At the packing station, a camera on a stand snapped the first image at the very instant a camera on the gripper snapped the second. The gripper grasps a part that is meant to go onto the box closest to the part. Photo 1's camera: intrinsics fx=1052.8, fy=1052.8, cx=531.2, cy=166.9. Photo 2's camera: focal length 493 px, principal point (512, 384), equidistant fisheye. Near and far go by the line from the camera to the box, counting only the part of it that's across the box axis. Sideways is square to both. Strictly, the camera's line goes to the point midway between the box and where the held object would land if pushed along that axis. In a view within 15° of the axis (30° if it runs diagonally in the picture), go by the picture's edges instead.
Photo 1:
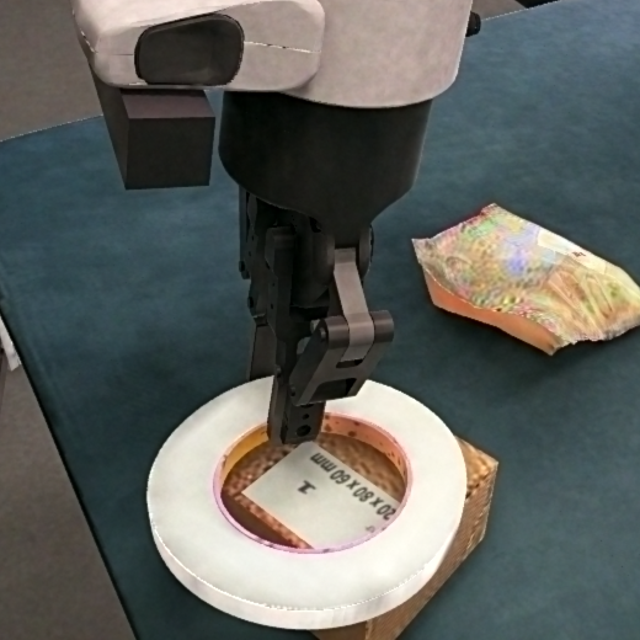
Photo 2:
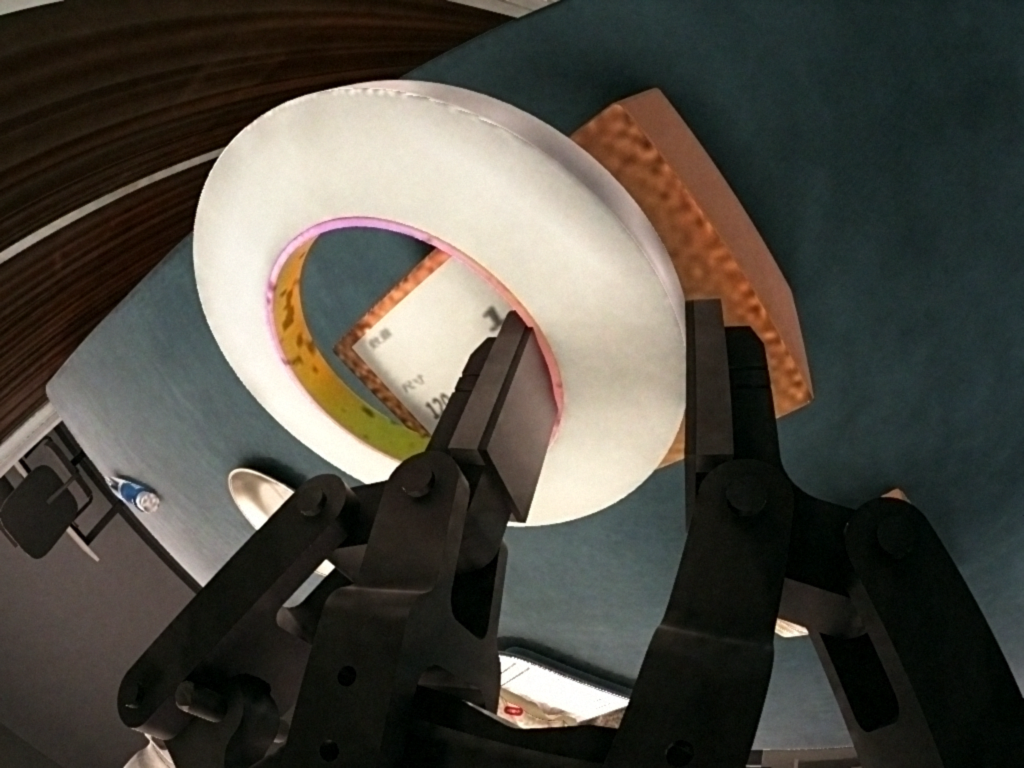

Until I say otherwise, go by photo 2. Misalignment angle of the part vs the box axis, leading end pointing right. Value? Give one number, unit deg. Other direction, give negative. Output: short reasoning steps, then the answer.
Leading end at (427, 346)
10 mm back along its center line: (411, 374)
If it were straight, that would be at (407, 369)
The difference has a component of 5.4 px right
At about 4.3 px/mm, that's 5.4 / 4.3 = 1.3 mm
Its rear end leans asin(1.3 / 10) = 7° that way, so its leading end points left
So: -7
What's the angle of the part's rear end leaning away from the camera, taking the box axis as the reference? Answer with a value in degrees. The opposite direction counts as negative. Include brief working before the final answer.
Leading end at (427, 346)
10 mm back along its center line: (411, 374)
If it were straight, that would be at (407, 369)
The difference has a component of 2.2 px away from the camera
At about 2.99 px/mm, that's 2.2 / 2.99 = 0.7 mm
Its rear end leans asin(0.7 / 10) = 4° that way, so its leading end points towards the camera
So: +4
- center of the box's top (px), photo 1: (337, 459)
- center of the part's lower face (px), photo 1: (315, 494)
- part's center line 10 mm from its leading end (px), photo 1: (317, 477)
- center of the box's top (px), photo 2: (543, 374)
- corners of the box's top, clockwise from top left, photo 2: (329, 351), (609, 89), (820, 406), (505, 525)
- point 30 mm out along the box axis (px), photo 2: (503, 453)
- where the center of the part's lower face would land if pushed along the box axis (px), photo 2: (448, 322)
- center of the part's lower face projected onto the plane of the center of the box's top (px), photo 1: (316, 512)
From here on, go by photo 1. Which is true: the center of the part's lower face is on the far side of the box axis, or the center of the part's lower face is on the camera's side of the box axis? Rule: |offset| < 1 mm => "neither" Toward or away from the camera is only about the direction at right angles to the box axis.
camera's side
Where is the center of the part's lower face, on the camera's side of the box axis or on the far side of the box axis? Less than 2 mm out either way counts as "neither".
camera's side
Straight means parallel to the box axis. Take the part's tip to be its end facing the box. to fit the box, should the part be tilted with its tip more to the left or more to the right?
right
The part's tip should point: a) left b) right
b
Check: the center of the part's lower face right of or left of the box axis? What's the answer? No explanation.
left
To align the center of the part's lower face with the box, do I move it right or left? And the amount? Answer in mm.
right, 10.0 mm
